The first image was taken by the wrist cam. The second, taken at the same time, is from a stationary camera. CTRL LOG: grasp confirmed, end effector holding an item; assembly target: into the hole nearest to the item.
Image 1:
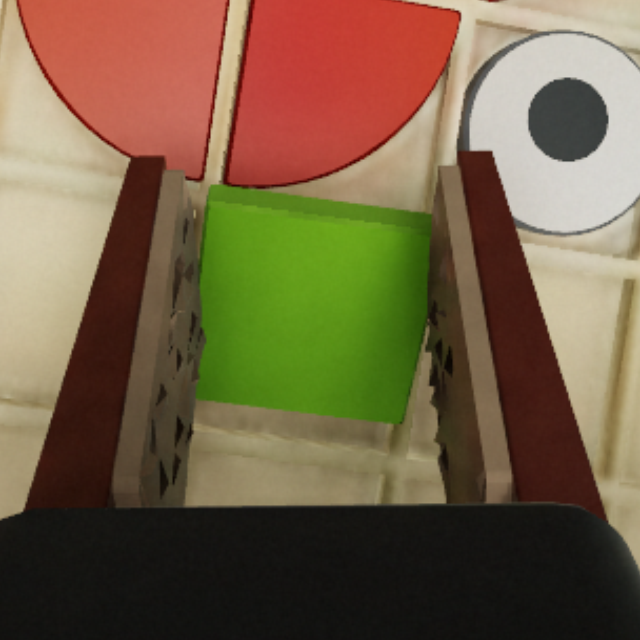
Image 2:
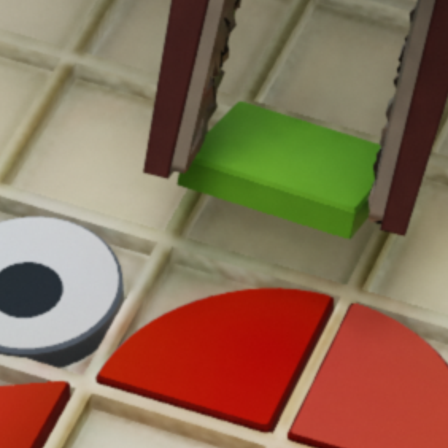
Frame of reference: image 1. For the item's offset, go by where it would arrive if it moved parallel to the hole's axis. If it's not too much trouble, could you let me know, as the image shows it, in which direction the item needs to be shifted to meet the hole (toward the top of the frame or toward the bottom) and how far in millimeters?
Toward the bottom of the frame, 5.5 mm
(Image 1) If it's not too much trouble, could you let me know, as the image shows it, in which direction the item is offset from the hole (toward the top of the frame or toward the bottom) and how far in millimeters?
Toward the top of the frame, 5.5 mm
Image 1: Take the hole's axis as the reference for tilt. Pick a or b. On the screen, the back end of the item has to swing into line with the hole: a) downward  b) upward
b
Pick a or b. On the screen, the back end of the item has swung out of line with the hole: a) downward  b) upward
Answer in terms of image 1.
a
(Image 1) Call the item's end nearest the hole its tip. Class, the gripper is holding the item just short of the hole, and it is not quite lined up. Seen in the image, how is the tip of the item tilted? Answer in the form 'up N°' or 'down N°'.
up 26°
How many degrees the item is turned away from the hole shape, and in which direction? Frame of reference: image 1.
2° counterclockwise
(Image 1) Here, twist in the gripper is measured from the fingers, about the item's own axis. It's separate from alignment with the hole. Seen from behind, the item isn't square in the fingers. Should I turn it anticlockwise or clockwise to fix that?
anticlockwise
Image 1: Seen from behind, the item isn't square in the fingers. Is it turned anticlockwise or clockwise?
clockwise
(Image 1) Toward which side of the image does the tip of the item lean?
Right
